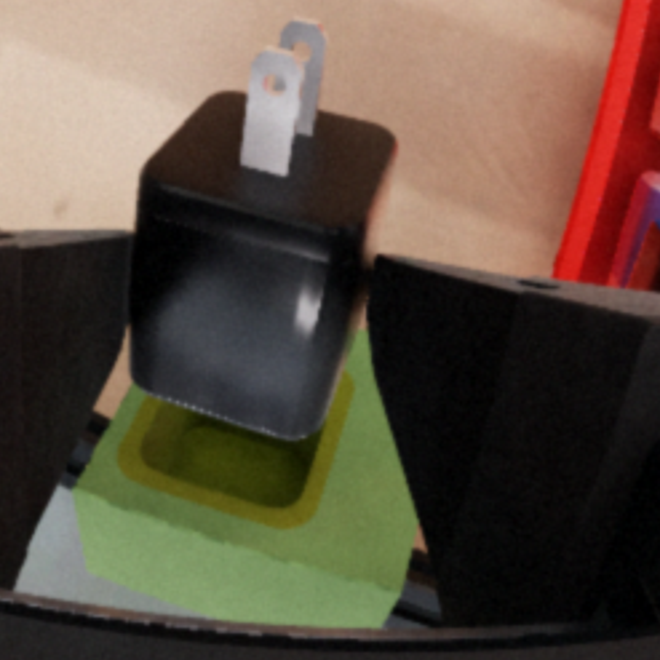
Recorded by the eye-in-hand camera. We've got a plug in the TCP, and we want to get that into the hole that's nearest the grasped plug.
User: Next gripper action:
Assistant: Tilt the plug's tail end 9.0° closer to the camera, pivoting on its leading end. Shift the plug 10.7 mm farther from the camera. Then push it straight in.

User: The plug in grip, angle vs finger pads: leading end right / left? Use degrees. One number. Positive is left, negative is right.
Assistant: 0.9

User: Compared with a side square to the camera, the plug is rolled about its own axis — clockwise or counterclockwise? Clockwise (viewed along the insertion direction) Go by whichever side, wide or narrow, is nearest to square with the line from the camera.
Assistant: clockwise

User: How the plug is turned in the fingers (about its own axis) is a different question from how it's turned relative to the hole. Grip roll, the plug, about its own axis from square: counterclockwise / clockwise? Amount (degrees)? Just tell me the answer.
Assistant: 16.4° clockwise

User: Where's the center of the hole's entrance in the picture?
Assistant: (240,420)

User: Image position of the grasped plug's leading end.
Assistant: (248,358)

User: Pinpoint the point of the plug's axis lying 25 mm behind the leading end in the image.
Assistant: (266,233)

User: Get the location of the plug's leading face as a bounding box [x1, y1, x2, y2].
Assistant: [123, 281, 356, 452]

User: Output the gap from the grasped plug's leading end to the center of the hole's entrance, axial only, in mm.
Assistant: 33.9

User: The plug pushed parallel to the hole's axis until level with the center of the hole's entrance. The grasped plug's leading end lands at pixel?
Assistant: (235,465)

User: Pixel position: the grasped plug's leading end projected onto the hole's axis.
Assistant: (253,310)
